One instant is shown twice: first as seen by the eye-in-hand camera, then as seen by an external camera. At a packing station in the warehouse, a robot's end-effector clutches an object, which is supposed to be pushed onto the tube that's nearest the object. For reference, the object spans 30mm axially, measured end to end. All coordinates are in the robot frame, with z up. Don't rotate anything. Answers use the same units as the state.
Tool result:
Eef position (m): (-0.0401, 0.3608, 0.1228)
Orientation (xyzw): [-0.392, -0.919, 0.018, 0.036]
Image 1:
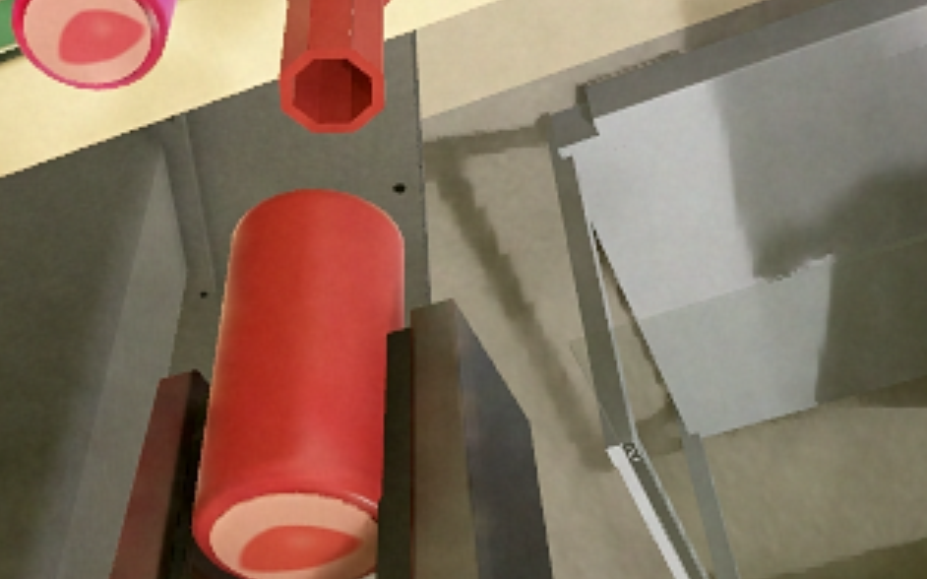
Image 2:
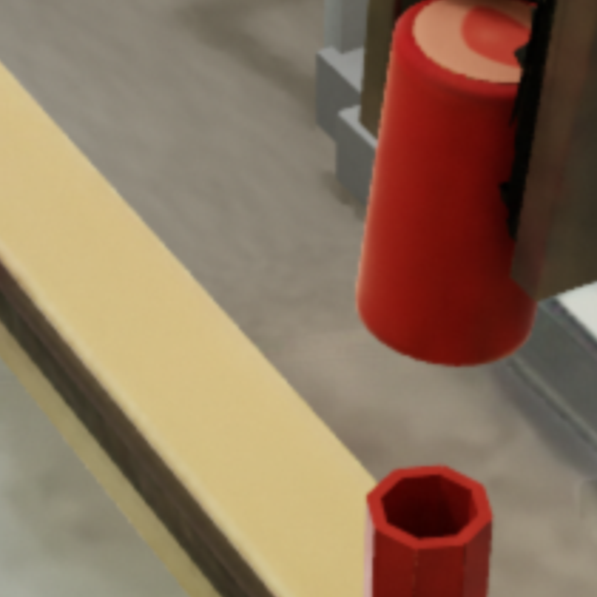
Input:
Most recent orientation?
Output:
[-0.392, -0.919, 0.018, 0.036]
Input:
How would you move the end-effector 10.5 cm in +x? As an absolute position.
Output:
(0.0649, 0.3608, 0.1228)
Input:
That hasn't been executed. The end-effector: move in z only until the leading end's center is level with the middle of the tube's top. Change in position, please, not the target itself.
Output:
(0.0000, 0.0000, -0.0250)
